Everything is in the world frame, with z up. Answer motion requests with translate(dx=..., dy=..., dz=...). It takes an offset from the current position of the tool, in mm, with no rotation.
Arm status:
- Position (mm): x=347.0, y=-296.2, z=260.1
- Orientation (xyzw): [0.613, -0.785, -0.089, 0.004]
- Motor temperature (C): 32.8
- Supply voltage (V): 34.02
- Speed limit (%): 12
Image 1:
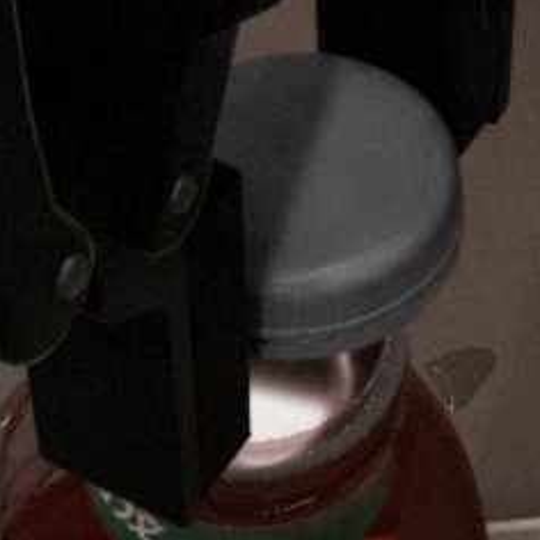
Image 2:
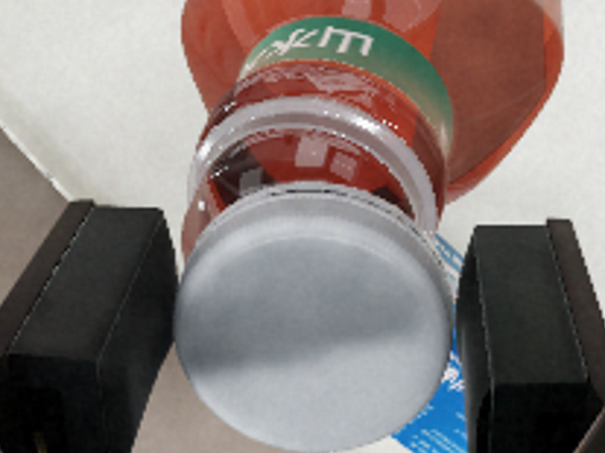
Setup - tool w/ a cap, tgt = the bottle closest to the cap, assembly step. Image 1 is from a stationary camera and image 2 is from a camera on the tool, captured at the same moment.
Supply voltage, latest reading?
34.02 V

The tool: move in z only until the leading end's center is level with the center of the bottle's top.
translate(dx=0.0, dy=0.0, dz=-6.7)
